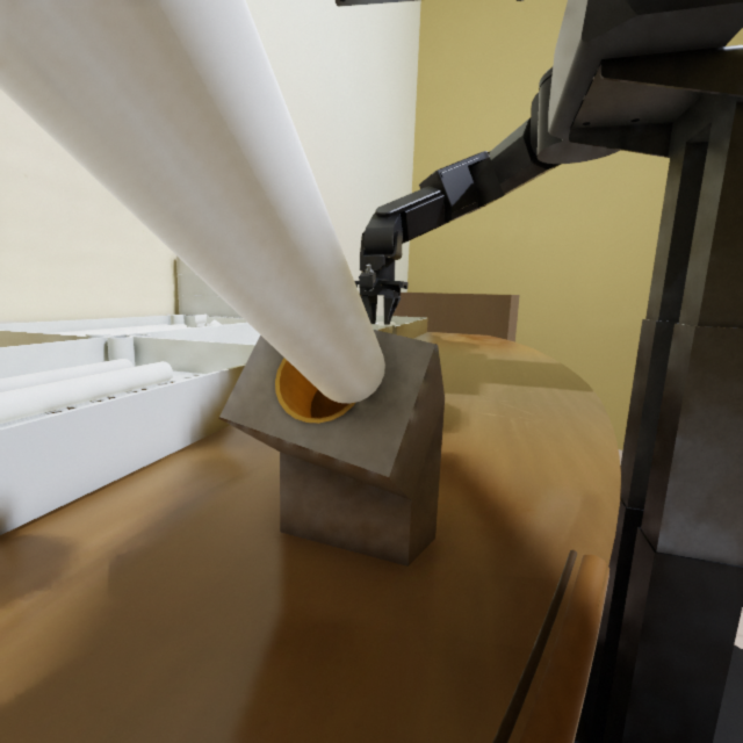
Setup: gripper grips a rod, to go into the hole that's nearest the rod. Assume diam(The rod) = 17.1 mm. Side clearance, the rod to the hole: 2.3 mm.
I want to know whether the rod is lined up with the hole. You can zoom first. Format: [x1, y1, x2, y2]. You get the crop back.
[230, 180, 580, 530]
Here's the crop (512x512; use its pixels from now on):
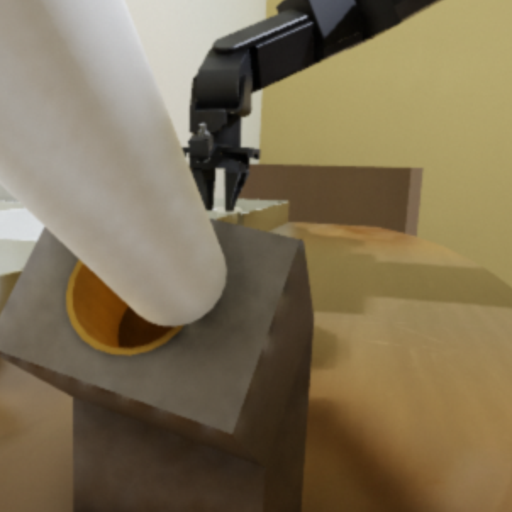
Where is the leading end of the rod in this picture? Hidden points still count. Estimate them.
(173, 274)
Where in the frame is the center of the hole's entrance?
(131, 287)
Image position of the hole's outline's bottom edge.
(128, 348)
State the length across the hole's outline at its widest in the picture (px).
127 px
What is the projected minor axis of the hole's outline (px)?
110 px
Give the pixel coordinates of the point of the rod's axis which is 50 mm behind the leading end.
(50, 90)
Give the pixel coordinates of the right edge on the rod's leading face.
(226, 270)
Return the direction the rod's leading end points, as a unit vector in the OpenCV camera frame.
[0.16, 0.30, 0.94]
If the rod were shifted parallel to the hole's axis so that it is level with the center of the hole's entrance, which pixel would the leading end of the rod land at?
(181, 286)
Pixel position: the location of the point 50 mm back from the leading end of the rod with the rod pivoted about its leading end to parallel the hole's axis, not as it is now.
(31, 47)
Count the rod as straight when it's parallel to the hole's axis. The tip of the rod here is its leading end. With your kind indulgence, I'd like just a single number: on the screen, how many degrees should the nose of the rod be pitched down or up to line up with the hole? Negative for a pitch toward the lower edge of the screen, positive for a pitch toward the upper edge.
-5.7°
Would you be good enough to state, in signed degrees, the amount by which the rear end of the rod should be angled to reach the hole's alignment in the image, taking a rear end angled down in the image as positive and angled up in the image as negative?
-5.7°
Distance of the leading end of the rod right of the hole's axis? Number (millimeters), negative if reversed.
8.7
